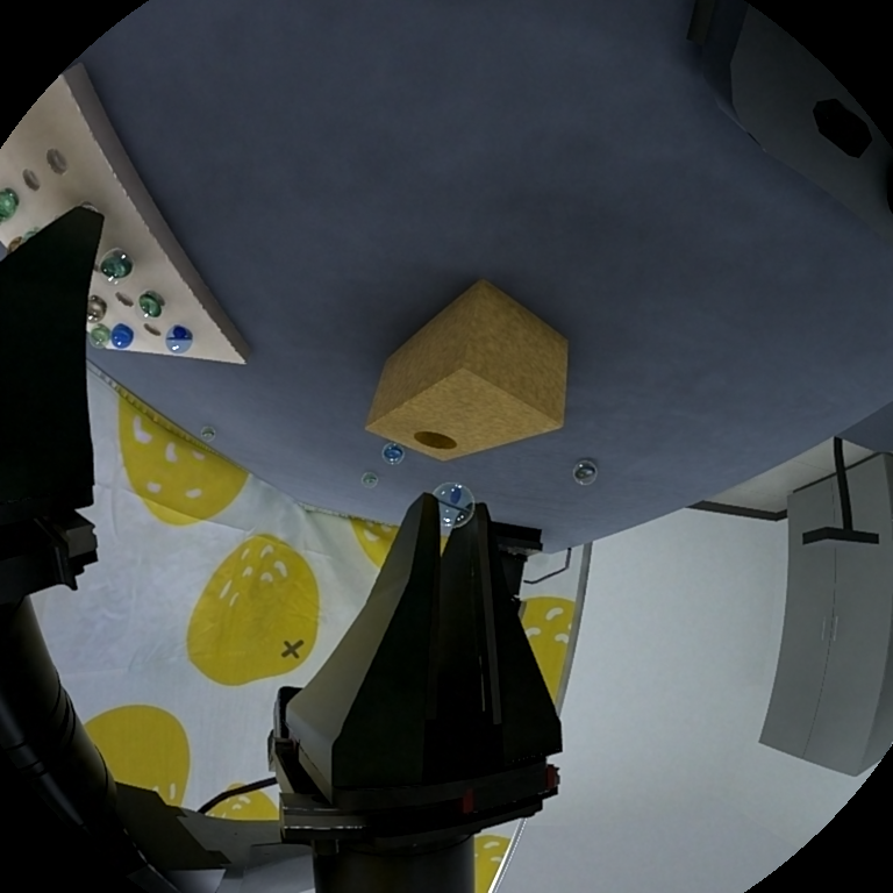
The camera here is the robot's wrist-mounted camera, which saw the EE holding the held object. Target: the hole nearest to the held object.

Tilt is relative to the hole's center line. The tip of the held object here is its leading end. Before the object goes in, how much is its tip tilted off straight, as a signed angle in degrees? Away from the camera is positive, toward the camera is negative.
-16°

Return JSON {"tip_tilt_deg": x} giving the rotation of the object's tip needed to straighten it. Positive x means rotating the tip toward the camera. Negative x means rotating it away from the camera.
{"tip_tilt_deg": -16}

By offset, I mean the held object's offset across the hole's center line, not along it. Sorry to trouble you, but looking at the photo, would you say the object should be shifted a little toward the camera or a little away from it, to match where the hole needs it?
away

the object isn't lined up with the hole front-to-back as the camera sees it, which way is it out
forward, toward the camera

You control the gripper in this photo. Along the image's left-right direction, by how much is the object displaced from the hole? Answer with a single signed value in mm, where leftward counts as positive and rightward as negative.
-10.9 mm

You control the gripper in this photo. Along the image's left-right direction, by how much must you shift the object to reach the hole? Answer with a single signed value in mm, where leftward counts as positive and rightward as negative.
+10.9 mm

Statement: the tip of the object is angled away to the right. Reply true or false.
true

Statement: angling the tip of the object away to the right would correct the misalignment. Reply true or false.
false
